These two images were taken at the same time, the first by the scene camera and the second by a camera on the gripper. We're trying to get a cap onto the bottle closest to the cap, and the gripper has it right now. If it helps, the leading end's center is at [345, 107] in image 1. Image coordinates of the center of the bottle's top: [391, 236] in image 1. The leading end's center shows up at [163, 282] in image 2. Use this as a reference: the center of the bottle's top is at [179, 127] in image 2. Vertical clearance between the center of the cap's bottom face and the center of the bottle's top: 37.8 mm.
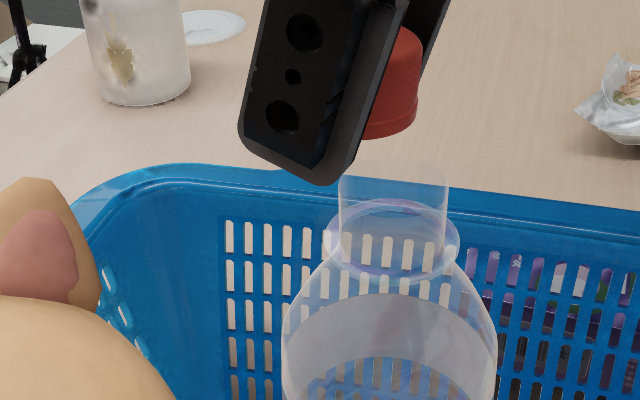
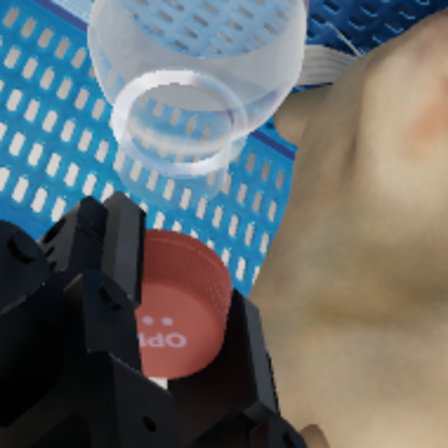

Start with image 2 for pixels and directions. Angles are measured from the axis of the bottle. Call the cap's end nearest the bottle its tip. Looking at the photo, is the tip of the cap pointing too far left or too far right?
It's pointing too far right.
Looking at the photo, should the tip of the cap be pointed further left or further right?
It should be pointed further left.
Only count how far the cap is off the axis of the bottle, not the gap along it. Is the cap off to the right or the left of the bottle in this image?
The right
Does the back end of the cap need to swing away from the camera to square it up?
Yes
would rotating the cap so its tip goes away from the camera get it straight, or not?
no
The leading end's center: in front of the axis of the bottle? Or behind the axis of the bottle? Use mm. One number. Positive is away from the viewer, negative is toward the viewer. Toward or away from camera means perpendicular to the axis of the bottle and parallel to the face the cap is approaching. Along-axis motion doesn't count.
11.5
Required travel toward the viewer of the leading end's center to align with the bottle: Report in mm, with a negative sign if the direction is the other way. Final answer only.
11.5
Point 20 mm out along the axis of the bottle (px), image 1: [393, 165]
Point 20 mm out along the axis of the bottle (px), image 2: [167, 183]
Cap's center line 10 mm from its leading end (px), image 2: [156, 315]
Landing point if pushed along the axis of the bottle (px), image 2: [184, 166]
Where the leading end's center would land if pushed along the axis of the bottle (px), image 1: [346, 251]
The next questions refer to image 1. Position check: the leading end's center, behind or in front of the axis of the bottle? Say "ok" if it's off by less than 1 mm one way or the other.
In front
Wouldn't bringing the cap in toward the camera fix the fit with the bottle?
No
